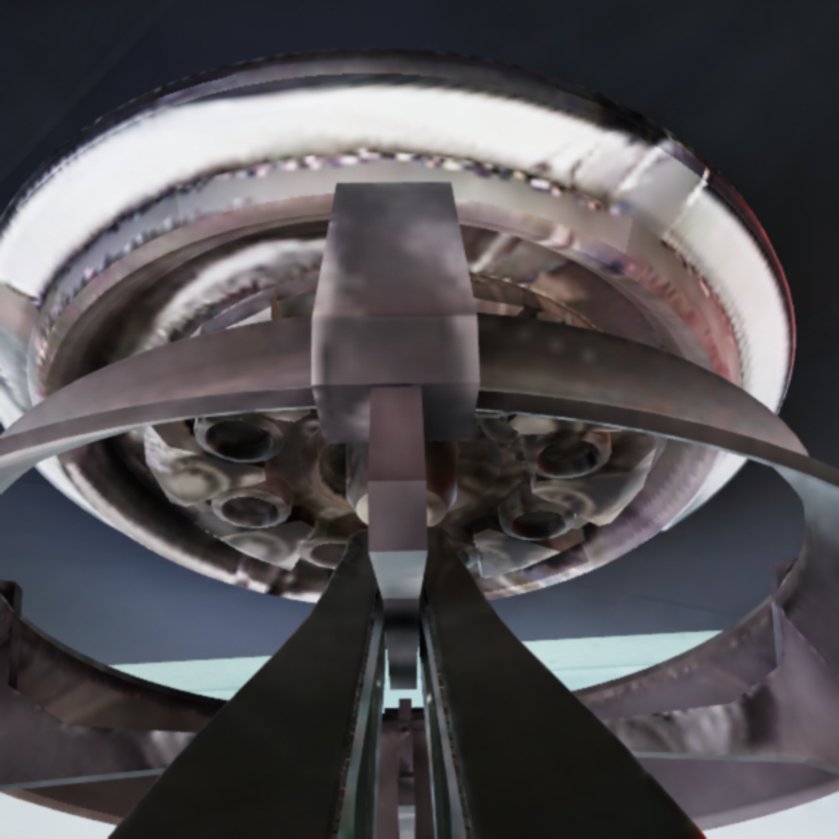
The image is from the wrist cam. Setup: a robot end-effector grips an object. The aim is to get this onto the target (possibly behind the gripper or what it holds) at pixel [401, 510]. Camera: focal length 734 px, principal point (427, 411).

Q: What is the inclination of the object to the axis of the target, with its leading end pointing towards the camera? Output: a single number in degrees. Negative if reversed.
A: -1
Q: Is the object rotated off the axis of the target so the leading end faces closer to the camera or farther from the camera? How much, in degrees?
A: 1° farther
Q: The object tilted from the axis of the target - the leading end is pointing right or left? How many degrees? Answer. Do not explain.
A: 2° left
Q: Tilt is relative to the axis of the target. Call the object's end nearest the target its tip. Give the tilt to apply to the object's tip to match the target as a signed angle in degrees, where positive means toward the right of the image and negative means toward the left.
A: +2°
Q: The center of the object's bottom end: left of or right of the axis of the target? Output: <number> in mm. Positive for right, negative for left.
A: 0
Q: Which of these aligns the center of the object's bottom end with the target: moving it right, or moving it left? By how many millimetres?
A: 0 mm
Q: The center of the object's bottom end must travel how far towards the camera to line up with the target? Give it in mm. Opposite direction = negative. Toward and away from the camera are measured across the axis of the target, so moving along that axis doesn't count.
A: 1
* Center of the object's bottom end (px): (402, 569)
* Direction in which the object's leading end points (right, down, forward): [-0.04, -0.78, 0.63]
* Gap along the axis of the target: 18 mm
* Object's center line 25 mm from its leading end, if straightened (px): (401, 660)
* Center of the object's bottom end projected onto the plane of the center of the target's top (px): (402, 511)
